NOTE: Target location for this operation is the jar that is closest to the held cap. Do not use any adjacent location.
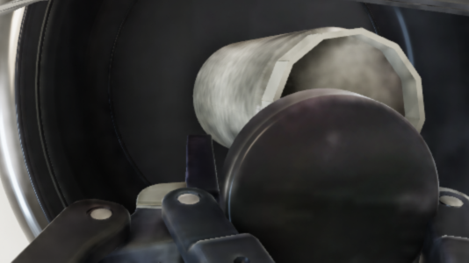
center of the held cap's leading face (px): [319, 188]
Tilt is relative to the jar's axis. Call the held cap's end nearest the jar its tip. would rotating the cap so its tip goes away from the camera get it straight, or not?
no
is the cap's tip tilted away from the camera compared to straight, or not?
yes
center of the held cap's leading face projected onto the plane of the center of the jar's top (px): [308, 182]
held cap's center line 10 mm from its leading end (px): [333, 202]
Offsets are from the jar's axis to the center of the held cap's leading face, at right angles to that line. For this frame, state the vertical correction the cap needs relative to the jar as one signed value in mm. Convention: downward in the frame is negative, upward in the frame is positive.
+18.8 mm
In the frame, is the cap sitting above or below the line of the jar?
Below
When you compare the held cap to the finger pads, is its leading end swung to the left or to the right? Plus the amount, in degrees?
left, 3.2 degrees
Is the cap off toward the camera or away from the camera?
toward the camera
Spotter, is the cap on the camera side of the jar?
Yes
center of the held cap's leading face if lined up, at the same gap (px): [364, 112]
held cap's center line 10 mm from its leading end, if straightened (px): [339, 197]
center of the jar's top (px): [351, 110]
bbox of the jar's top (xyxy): [273, 28, 424, 192]
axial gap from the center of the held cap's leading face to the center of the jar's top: 6.3 mm
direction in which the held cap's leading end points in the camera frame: [-0.09, -0.16, 0.98]
